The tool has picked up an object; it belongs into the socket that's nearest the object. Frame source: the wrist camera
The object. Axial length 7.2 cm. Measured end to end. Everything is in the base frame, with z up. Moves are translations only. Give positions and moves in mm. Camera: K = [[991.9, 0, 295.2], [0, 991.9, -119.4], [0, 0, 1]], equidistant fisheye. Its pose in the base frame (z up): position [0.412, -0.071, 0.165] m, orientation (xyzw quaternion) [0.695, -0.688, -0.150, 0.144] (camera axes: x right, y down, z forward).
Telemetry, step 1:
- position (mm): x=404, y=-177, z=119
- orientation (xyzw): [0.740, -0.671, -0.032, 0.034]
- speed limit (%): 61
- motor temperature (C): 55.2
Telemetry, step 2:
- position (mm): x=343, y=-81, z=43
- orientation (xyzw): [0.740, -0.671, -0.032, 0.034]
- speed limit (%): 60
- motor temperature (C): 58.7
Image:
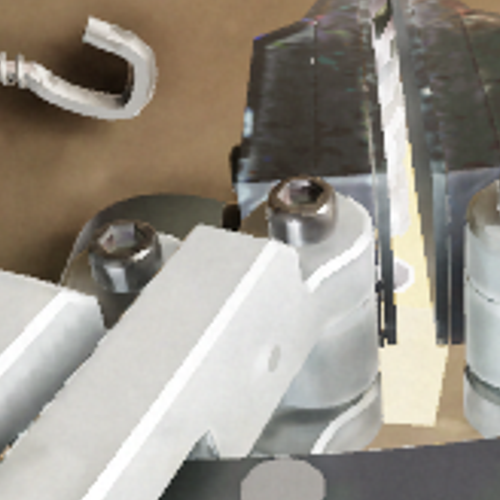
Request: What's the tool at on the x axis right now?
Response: 343 mm

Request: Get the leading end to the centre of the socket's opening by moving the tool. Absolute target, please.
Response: x=325, y=-82, z=38

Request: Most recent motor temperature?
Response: 58.7 C

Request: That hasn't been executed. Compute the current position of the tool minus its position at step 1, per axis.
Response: x=-61, y=96, z=-76

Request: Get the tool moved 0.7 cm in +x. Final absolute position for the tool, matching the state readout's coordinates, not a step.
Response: x=350, y=-81, z=43
